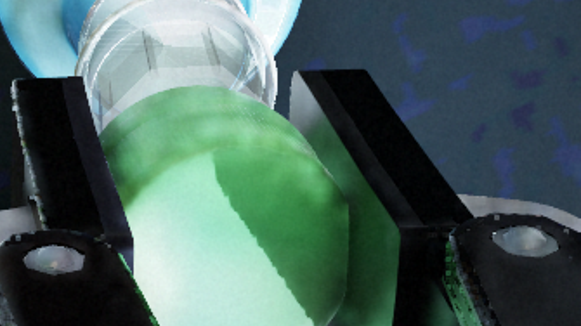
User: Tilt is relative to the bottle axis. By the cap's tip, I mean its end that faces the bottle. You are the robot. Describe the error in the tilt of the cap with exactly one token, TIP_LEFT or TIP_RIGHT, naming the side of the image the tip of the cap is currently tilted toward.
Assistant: TIP_LEFT

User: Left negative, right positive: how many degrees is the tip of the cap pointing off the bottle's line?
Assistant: -7°

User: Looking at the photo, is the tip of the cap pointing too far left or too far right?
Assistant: It's pointing too far left.

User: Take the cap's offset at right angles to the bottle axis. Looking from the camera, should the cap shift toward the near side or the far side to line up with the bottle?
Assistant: Far side

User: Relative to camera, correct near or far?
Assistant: Far

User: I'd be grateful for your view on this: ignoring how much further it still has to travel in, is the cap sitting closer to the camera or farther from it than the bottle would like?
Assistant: closer

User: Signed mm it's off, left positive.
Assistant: 0.8 mm

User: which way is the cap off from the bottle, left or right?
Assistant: left

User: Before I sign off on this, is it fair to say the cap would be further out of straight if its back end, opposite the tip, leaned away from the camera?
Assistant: No

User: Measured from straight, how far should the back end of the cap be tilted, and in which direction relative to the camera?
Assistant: 4°, away from the camera
